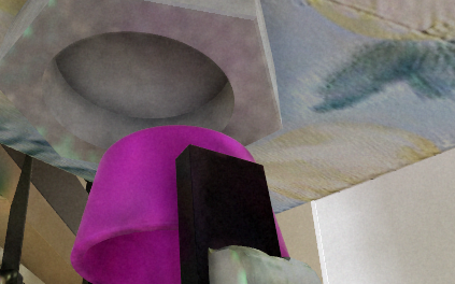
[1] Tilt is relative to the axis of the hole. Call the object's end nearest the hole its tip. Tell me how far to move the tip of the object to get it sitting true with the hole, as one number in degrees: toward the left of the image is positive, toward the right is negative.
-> -3.4°
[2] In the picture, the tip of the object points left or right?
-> left
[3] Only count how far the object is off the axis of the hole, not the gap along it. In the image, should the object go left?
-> Yes
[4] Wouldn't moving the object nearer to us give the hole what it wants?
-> Yes
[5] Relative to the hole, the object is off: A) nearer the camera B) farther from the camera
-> B
